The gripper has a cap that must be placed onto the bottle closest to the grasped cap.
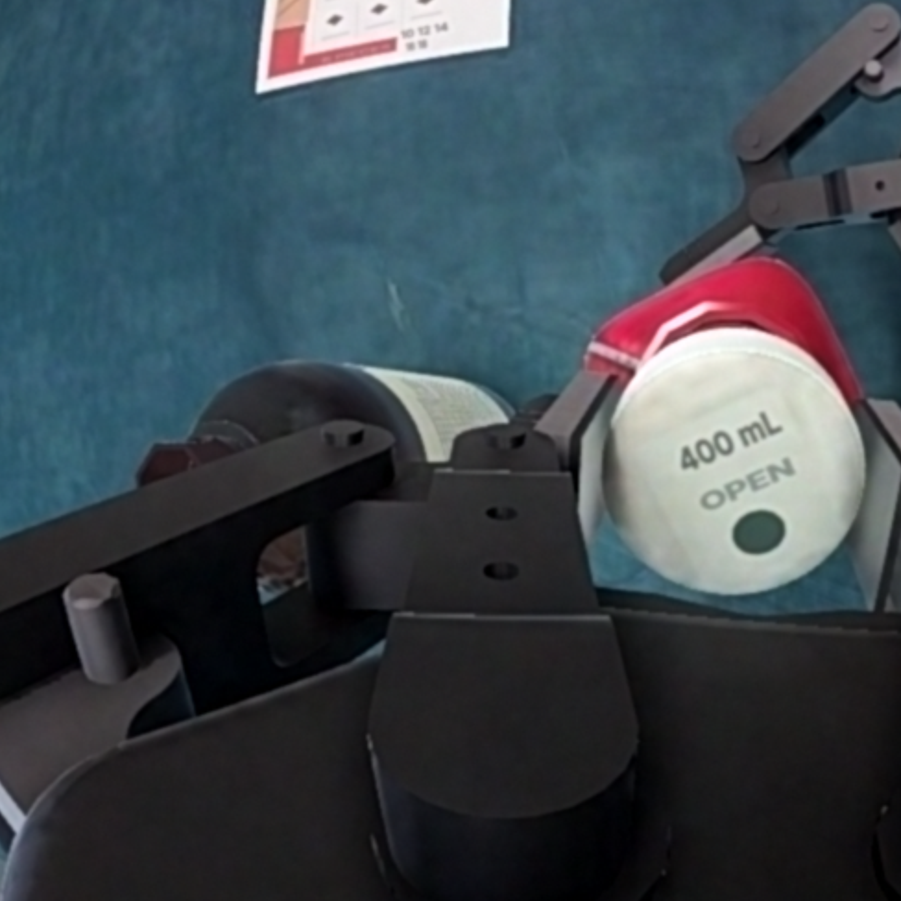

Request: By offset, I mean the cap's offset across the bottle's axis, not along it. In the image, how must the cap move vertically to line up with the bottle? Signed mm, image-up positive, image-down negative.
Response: +8.4 mm

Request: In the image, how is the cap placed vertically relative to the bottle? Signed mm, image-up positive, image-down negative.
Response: -8.4 mm

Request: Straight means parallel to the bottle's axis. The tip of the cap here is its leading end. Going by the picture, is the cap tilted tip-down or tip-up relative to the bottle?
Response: tip-up

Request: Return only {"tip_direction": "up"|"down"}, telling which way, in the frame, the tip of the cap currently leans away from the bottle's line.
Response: {"tip_direction": "up"}

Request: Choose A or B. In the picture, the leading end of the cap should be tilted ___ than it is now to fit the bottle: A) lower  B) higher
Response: A
